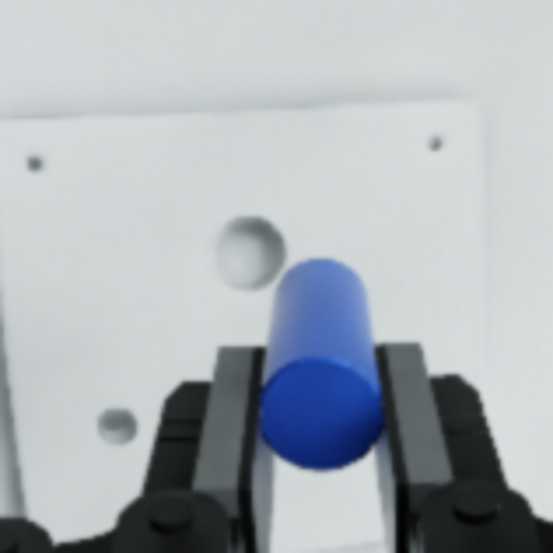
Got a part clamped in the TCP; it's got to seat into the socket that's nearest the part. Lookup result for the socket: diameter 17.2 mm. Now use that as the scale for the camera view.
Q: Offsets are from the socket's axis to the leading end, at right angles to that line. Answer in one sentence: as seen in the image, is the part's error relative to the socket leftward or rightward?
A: Its error is rightward.
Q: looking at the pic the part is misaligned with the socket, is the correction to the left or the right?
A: to the left
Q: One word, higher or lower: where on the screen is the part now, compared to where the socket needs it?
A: higher
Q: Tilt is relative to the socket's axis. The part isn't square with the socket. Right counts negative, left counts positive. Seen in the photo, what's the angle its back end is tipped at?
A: 15°
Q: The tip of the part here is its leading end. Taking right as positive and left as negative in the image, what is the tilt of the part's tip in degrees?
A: 15°
